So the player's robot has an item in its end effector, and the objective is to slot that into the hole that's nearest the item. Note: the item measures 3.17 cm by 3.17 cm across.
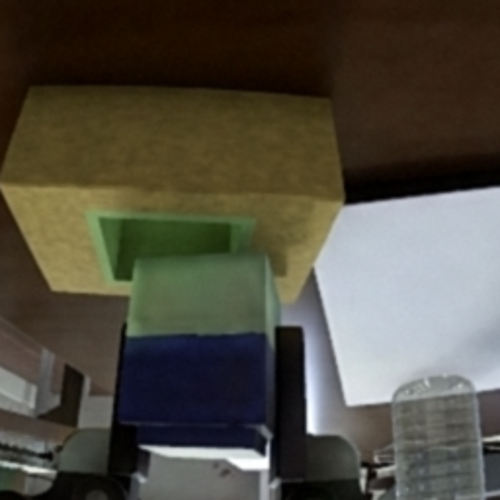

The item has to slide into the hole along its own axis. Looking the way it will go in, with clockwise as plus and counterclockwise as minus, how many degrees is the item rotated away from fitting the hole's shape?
-16°

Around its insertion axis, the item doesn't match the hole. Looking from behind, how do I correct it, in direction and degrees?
Clockwise by 16°

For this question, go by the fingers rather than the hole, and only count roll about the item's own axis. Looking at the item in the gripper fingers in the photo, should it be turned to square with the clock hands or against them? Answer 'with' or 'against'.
with

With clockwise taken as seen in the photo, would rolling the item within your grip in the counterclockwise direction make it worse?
Yes

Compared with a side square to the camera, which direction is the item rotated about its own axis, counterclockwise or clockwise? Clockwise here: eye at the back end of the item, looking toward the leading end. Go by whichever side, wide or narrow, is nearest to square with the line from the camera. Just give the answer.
counterclockwise

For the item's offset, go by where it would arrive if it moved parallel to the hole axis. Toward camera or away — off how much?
4.1 mm away from the camera.
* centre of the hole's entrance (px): [170, 255]
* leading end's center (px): [213, 282]
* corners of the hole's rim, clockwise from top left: [97, 217], [242, 224], [230, 286], [114, 280]
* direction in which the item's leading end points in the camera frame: [0.05, -0.89, 0.46]
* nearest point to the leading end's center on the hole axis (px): [169, 273]
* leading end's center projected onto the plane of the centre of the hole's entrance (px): [213, 265]
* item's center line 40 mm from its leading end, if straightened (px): [208, 437]
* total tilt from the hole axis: 2 degrees
